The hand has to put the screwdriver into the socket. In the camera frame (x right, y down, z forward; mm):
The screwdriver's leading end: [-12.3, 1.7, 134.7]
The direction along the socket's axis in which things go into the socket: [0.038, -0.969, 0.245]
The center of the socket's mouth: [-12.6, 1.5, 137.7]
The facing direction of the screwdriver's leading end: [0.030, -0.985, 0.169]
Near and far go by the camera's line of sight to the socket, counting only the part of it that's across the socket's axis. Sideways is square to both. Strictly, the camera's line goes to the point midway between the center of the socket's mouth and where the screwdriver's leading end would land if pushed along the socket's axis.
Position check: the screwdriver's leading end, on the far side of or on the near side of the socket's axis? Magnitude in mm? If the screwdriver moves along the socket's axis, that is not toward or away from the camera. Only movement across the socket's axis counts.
2.8 mm to the near side

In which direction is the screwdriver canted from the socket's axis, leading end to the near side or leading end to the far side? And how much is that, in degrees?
4° to the near side

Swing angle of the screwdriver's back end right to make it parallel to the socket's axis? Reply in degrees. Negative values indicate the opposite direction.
-1
